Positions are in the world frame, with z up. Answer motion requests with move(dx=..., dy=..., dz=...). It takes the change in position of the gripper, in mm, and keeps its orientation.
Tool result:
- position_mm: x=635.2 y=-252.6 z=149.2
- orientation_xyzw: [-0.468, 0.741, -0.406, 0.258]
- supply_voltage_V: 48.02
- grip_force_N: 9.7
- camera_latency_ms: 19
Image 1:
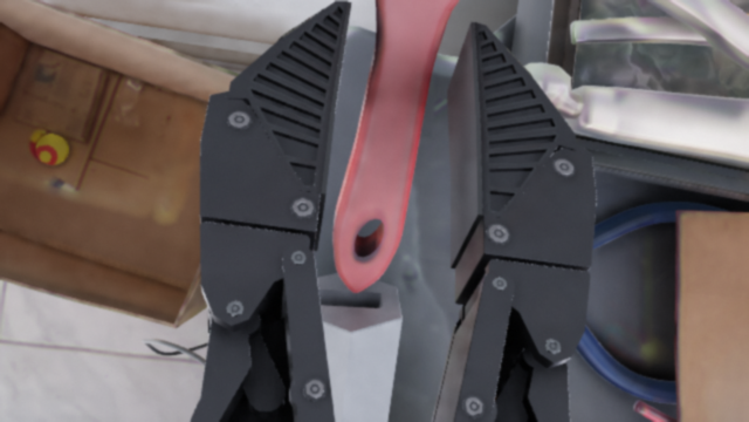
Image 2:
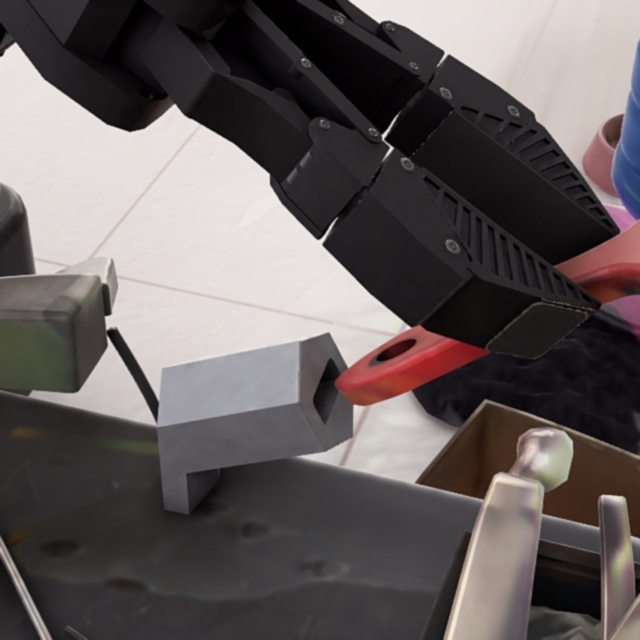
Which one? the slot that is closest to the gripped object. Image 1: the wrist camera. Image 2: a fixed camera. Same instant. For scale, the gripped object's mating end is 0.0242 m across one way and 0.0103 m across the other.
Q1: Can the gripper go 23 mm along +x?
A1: move(dx=23.0, dy=0.0, dz=0.0)
